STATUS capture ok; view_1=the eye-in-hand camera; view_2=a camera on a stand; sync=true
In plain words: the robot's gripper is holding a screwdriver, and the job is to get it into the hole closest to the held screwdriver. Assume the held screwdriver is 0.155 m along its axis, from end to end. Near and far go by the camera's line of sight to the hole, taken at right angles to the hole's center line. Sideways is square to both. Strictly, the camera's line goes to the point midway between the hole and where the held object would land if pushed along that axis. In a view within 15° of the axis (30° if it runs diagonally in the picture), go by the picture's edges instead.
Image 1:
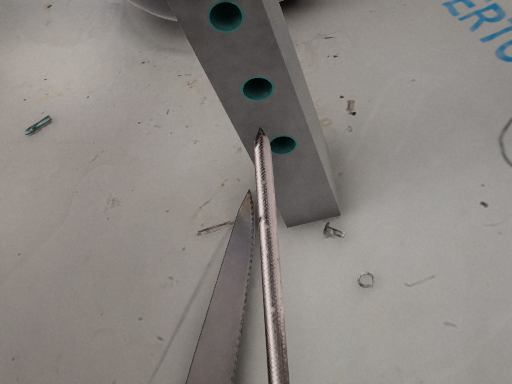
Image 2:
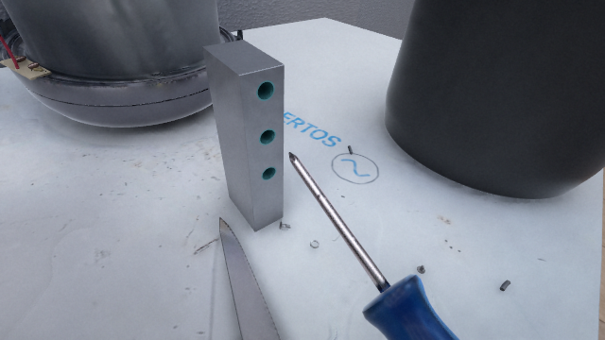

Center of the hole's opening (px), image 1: [257, 89]
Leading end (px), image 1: [260, 128]
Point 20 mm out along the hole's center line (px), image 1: [261, 137]
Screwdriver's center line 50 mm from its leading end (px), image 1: [273, 314]
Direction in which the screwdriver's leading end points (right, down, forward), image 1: [-0.05, -0.90, 0.43]
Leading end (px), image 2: [289, 152]
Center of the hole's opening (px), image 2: [267, 137]
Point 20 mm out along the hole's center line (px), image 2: [290, 157]
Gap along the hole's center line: 18.6 mm
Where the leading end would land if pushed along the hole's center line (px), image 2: [268, 133]
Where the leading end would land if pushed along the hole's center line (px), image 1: [257, 83]

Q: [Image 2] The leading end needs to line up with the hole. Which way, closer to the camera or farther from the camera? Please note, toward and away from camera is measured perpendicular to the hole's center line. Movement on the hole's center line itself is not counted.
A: Farther

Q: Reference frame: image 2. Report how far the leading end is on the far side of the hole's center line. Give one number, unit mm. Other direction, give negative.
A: -1.3

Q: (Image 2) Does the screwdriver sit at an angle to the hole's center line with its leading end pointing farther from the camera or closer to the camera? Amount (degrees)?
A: Closer, 8.0°

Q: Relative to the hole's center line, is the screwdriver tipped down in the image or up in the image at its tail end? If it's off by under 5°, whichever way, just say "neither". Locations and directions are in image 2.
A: Down
